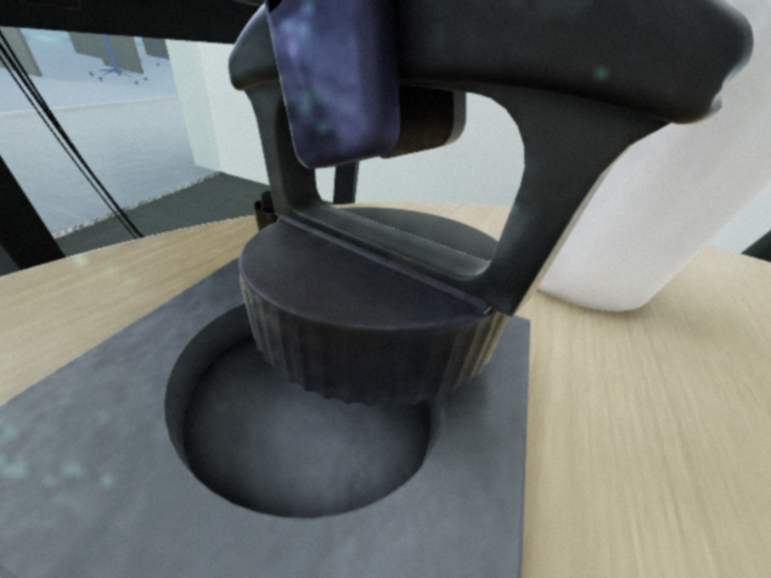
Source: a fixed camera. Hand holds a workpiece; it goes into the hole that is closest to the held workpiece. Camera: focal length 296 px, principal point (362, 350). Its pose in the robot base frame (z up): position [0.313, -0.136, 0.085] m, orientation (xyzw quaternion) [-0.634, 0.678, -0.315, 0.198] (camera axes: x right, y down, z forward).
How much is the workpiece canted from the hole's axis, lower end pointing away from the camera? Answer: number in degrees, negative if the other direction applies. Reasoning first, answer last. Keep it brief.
If it were straight, the workpiece would be seen about 51° from end-on
It's seen about 55° from end-on
Its upper end leans 55 - 51 = 4° farther from the camera, so its lower end points closer to the camera
Answer: -4
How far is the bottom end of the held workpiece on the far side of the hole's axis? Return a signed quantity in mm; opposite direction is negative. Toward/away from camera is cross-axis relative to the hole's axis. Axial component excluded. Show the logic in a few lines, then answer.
Lower end at (373, 315), hole at (316, 370)
Gap along the axis ≈ 7.7 mm
Pushed straight in, it lands at (369, 333)
Its miss has a component of 43.1 px farther from the camera
Scale that way ≈ 2.46 px/mm
Offset = 43.1 / 2.46 = 17.5 mm
Answer: 17.5
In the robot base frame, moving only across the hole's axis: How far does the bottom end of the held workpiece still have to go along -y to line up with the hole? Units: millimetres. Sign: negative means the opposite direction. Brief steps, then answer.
Move right ≈ -14.3 mm, along [-0.17, -0.99, 0.00]
Move farther from the camera ≈ -17.5 mm, along [0.99, -0.17, 0.00]
y: -14.3 × -0.99 + -17.5 × -0.17 = 17.1 mm
Answer: -17.1
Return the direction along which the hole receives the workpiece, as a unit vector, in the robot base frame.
[0.00, 0.00, -1.00]
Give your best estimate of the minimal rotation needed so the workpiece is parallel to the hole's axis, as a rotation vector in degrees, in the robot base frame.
[5, -6, 0]
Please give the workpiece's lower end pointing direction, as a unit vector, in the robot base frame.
[-0.10, -0.09, -0.99]
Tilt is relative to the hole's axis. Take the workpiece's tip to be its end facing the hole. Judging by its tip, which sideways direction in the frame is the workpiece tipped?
Right
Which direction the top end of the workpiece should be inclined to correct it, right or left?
It should be inclined to the right.
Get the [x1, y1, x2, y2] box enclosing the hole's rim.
[164, 291, 445, 516]
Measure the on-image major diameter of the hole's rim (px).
281
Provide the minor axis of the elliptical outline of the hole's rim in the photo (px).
225
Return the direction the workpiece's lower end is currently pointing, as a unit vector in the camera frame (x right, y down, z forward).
[-0.03, 0.74, 0.67]
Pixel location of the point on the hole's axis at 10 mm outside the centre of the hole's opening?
(316, 345)
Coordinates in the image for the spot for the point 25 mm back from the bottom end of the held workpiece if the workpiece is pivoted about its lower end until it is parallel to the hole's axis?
(389, 235)
